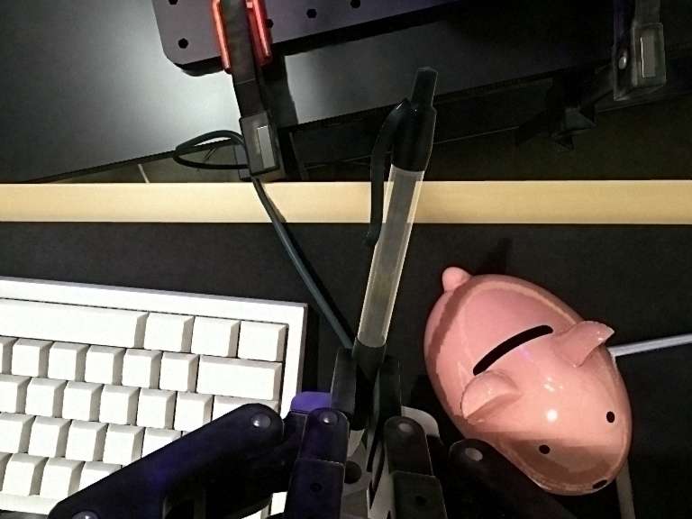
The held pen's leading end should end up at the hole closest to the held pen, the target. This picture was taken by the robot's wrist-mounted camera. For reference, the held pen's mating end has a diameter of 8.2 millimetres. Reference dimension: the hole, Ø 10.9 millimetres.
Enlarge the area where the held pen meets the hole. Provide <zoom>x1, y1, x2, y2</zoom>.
<zoom>250, 329, 440, 519</zoom>
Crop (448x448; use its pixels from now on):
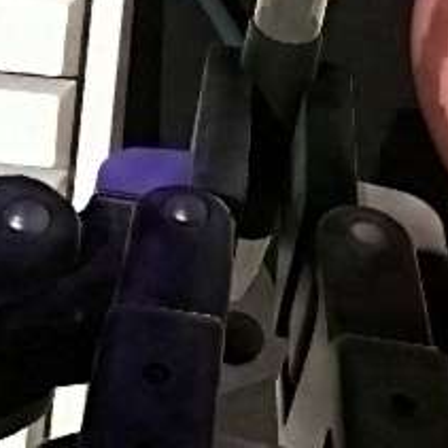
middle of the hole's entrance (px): (234, 337)
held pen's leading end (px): (231, 292)
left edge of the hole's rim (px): (204, 334)
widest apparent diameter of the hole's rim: 60 px
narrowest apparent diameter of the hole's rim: 54 px
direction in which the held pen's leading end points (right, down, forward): [-0.15, 0.88, 0.46]
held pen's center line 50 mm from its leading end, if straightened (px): (250, 78)
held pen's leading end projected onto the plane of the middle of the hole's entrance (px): (223, 379)
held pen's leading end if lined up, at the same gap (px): (242, 250)

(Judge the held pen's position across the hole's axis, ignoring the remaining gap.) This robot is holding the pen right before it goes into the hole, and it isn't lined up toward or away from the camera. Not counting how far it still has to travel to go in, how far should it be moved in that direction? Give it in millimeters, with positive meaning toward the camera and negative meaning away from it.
-8 mm

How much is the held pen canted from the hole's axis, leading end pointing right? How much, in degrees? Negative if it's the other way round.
-5

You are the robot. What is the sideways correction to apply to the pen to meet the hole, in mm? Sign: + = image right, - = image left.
+1 mm

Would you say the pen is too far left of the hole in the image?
Yes

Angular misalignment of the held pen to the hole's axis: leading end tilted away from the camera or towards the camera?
towards

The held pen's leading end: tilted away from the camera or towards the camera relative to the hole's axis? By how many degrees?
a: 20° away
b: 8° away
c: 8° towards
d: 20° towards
c
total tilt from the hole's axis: 9°
